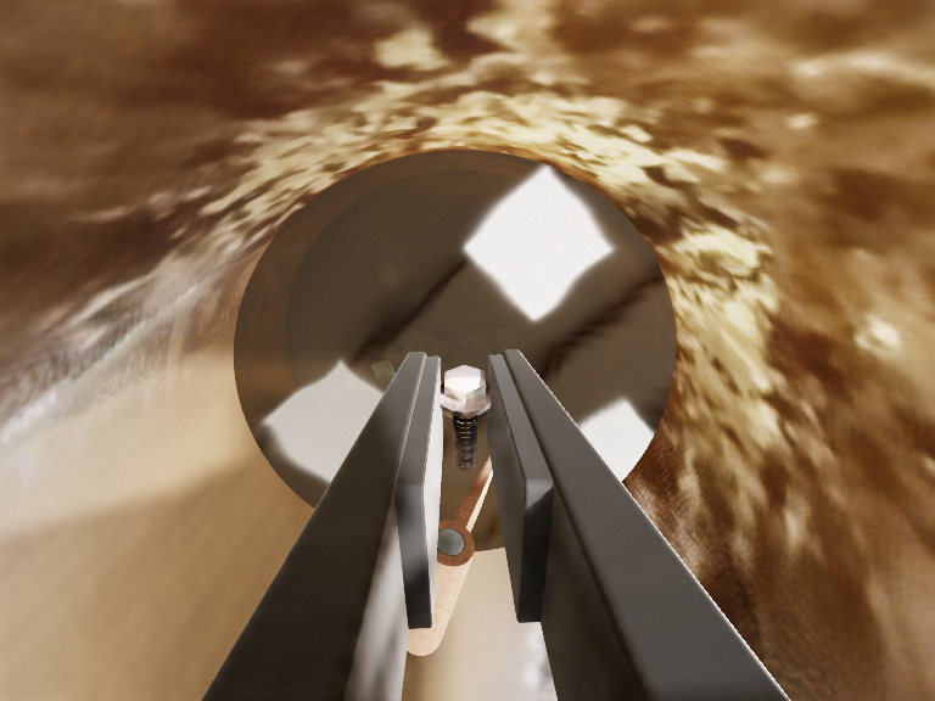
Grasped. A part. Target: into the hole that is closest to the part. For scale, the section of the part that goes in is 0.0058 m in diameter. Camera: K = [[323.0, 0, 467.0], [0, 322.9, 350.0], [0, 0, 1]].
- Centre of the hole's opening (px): (449, 541)
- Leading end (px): (465, 463)
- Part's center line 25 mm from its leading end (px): (465, 387)
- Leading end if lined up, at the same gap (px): (477, 459)
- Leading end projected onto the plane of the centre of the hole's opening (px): (438, 547)
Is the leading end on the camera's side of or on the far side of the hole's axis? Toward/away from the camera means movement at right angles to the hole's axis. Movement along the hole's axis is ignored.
Camera's side
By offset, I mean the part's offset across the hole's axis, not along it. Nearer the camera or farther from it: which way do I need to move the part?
Farther from it.
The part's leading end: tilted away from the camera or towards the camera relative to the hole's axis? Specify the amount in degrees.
Away, 16 deg
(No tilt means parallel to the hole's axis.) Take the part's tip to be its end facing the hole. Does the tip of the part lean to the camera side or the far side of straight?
It leans to the far side, by 16°.
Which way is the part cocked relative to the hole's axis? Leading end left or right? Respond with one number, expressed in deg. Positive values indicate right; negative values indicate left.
11
